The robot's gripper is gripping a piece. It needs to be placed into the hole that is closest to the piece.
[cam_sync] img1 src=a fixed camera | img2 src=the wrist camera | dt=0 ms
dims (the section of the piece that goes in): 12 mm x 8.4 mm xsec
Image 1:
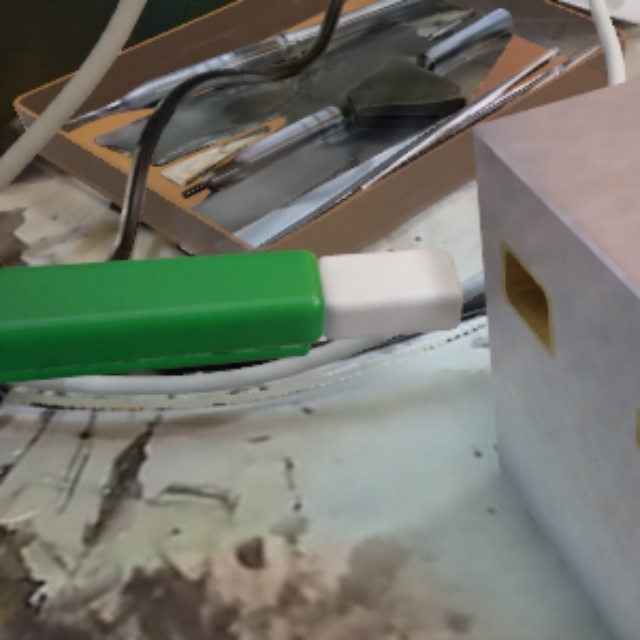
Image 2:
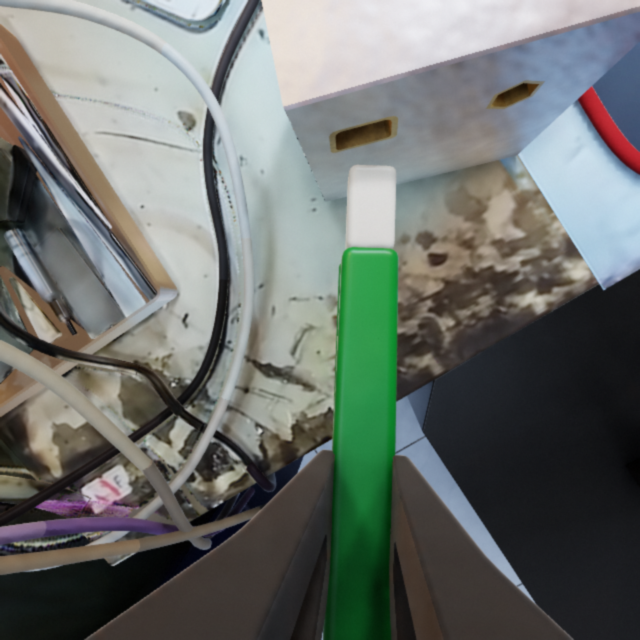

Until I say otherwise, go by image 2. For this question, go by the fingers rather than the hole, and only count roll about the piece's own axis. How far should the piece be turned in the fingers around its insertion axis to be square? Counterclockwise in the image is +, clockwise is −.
7°
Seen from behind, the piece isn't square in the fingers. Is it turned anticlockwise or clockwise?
clockwise
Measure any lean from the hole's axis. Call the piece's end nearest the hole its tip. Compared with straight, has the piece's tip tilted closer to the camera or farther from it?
Farther from the camera.
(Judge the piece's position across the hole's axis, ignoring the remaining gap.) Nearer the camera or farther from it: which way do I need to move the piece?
Farther from it.
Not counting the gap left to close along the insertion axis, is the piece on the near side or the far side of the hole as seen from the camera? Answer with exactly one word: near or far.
near
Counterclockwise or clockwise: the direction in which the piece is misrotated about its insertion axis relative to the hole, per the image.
clockwise
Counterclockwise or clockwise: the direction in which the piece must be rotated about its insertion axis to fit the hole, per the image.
counterclockwise
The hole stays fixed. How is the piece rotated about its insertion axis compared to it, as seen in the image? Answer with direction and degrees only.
clockwise 7 degrees
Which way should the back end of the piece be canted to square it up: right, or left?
It should be canted right.
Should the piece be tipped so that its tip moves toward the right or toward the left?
Its tip should move toward the left.
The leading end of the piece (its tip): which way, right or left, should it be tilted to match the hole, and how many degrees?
Left, 12°
